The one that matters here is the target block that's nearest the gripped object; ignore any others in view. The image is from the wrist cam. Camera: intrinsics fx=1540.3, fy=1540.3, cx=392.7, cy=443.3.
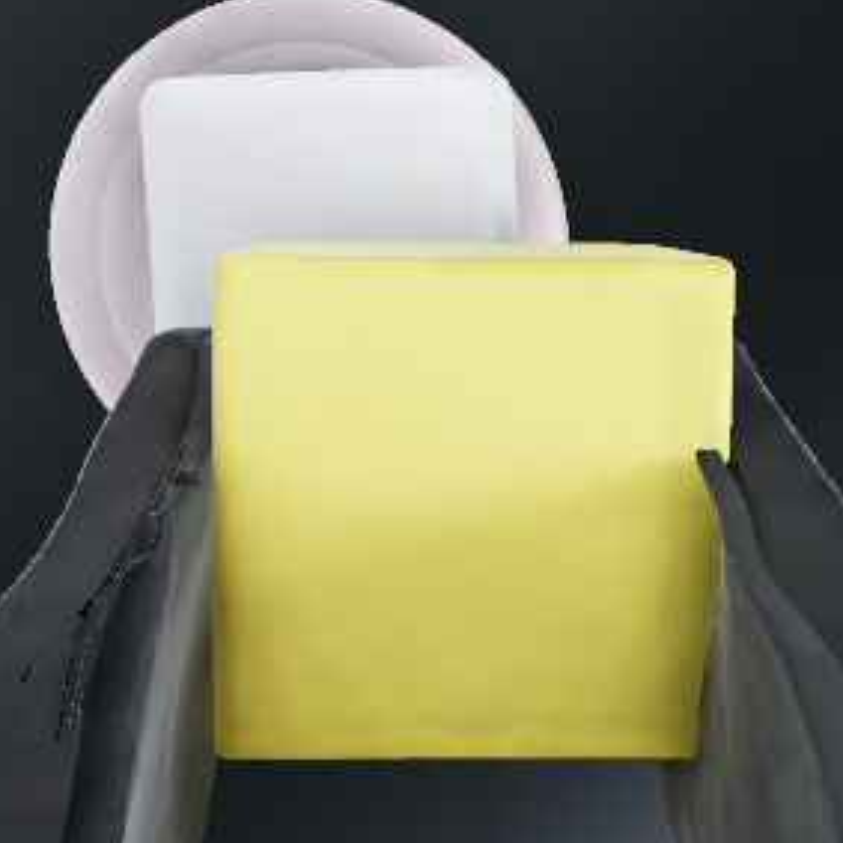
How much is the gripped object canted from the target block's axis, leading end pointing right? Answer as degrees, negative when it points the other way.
1

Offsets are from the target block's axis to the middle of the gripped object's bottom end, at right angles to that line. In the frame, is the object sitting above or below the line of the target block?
Below

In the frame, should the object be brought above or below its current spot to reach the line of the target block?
Above

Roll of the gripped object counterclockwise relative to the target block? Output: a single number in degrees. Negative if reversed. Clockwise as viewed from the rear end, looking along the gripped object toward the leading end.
-3

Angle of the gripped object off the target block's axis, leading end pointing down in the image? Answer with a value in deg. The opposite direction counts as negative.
-2

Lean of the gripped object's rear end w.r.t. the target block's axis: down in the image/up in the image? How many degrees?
2° down

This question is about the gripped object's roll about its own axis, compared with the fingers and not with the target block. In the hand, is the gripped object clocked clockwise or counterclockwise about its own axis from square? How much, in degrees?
1° counterclockwise
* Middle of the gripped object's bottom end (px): (452, 440)
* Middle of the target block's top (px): (334, 255)
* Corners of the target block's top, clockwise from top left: (141, 83), (509, 66), (522, 421), (164, 438)
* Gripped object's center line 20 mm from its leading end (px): (461, 481)
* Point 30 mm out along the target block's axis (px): (321, 257)
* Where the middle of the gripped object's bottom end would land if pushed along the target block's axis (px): (450, 435)
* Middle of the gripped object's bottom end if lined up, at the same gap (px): (333, 255)
